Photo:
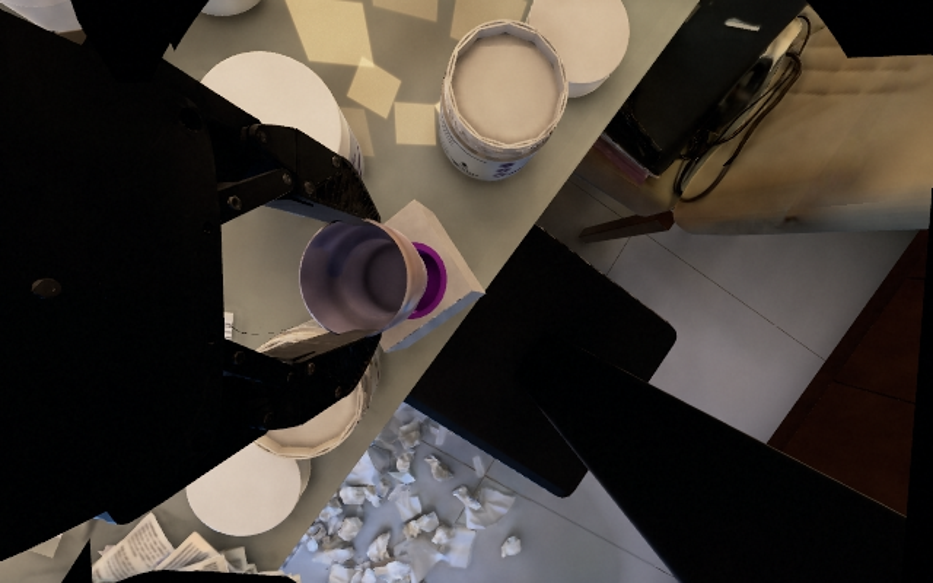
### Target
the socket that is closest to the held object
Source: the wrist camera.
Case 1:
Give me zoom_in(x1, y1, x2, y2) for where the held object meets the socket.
zoom_in(300, 170, 470, 340)
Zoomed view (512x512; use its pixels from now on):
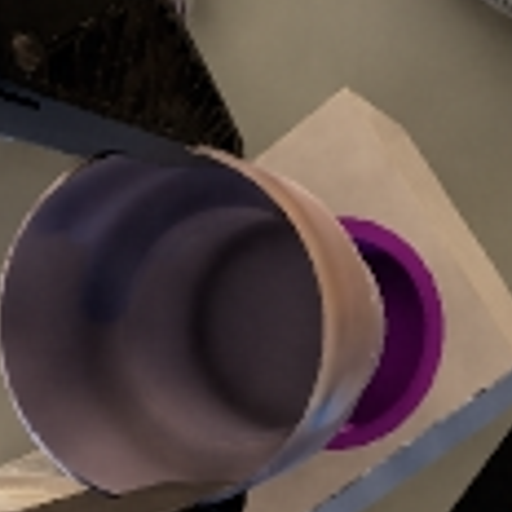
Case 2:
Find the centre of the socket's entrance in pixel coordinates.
[334, 333]
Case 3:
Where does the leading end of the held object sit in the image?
[289, 324]
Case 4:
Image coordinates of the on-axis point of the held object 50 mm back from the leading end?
[174, 326]
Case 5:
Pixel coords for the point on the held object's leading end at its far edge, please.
[198, 308]
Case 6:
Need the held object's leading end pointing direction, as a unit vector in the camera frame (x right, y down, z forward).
[0.20, -0.05, 0.98]
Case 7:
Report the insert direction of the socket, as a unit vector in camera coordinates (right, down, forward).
[0.30, 0.05, 0.95]
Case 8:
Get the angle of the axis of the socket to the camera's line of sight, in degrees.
27°
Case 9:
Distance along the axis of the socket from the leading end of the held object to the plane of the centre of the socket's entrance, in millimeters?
21.4 mm
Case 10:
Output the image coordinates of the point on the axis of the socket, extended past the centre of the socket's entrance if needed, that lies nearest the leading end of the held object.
[291, 324]
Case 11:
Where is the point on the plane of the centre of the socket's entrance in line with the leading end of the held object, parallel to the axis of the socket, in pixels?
[333, 332]
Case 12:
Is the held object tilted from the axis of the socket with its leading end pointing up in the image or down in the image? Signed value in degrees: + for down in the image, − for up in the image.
-5
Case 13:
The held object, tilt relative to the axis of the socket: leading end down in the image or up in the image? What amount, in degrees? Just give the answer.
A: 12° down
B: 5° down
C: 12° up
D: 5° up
D
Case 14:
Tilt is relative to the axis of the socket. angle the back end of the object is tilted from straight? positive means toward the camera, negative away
+7°
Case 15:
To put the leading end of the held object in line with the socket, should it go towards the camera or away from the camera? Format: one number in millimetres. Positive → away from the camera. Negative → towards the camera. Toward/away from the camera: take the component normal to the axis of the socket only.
-0.4
